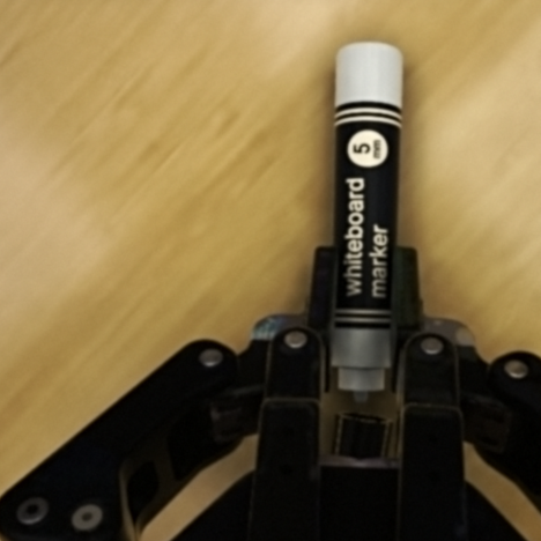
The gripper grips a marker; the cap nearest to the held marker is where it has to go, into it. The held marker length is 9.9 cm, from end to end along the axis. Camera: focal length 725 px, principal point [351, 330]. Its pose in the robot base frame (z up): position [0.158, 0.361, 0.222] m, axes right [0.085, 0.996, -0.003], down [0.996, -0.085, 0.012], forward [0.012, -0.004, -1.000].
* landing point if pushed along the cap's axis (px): [359, 415]
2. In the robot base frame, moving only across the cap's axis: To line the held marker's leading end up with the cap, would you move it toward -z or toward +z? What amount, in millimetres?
Can't tell exactly from this view: somewhere between 1.0 mm -z and 10.0 mm +z. I'd look again from closer, or from another side.
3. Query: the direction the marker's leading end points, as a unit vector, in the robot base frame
[0.99, -0.11, 0.00]
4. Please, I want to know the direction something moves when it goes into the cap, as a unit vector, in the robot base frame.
[0.97, -0.22, 0.00]
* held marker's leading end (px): [360, 403]
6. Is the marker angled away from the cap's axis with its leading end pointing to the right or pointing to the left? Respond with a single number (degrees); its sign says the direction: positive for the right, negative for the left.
7
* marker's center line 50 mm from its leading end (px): [365, 227]
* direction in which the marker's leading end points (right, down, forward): [-0.03, 1.00, 0.01]
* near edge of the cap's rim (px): [364, 420]
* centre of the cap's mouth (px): [364, 416]
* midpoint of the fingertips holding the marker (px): [364, 272]
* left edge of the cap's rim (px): [340, 413]
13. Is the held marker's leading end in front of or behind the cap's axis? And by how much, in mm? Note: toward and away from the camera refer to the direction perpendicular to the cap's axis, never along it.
Hard to tell from this view: somewhere between 1.0 mm in front and 10.0 mm behind. I'd look again from closer, or from another side.
